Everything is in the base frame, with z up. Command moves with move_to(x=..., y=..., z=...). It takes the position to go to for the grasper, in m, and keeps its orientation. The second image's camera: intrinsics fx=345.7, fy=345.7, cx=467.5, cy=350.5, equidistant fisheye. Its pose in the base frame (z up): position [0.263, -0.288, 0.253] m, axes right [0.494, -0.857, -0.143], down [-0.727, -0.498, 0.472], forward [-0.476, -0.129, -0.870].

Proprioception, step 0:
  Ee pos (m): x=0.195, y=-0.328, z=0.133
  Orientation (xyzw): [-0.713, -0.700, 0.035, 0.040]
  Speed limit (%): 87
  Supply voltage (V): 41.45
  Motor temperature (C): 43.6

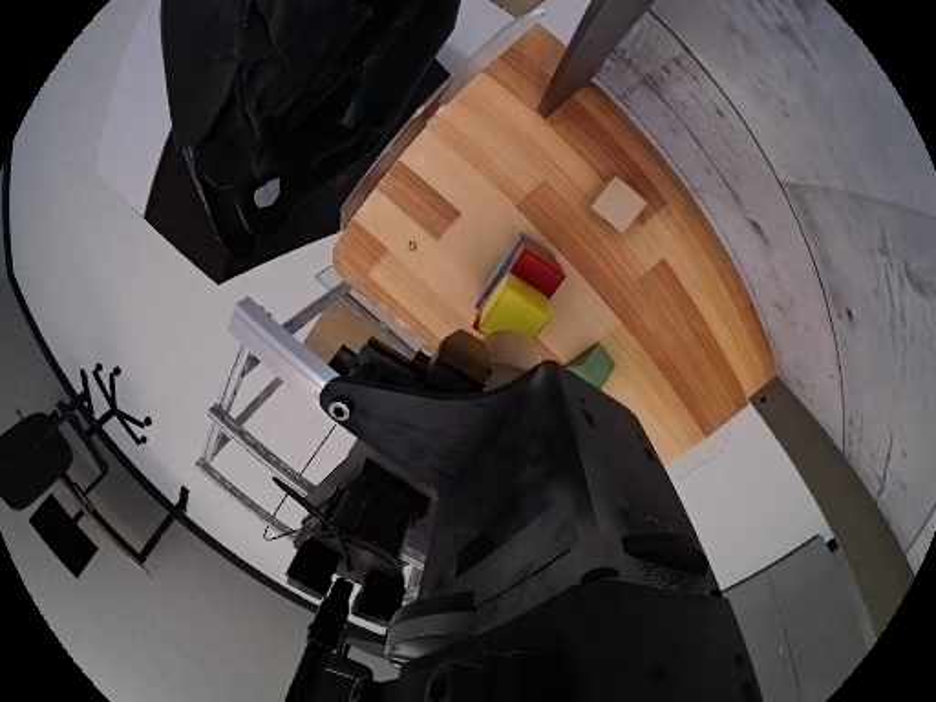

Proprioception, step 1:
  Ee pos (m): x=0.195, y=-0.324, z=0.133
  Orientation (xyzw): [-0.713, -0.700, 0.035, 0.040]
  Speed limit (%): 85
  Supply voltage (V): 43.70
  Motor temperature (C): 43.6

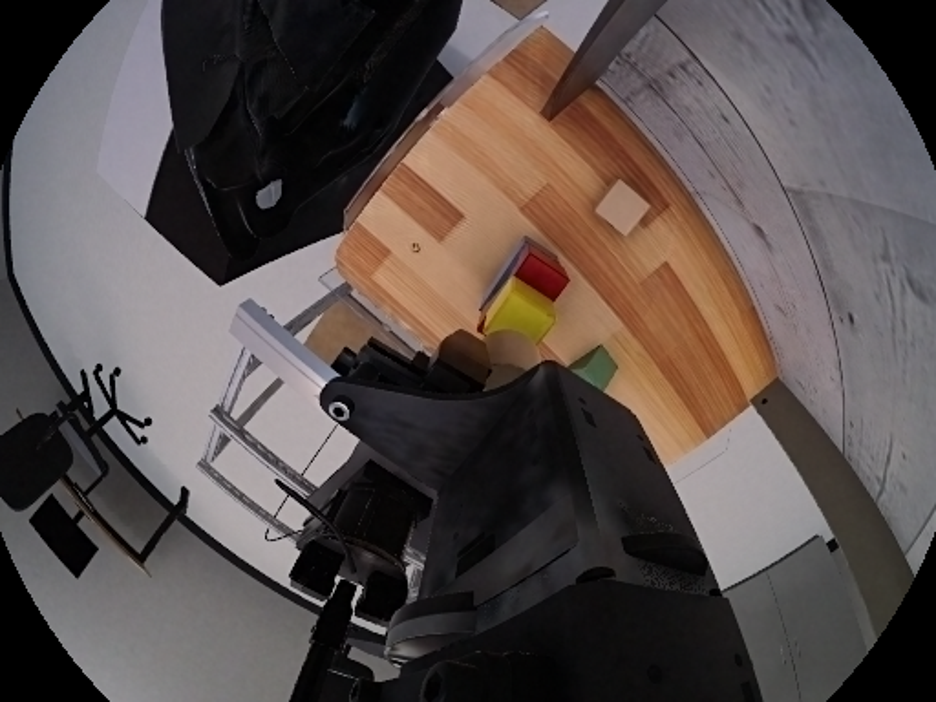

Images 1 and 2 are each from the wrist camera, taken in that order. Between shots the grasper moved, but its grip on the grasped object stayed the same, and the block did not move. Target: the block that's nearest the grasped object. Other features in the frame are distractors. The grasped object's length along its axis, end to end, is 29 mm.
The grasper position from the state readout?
x=0.195, y=-0.324, z=0.133
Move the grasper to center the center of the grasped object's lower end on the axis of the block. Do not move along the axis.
move_to(x=0.198, y=-0.328, z=0.133)
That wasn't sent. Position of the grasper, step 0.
x=0.195, y=-0.328, z=0.133
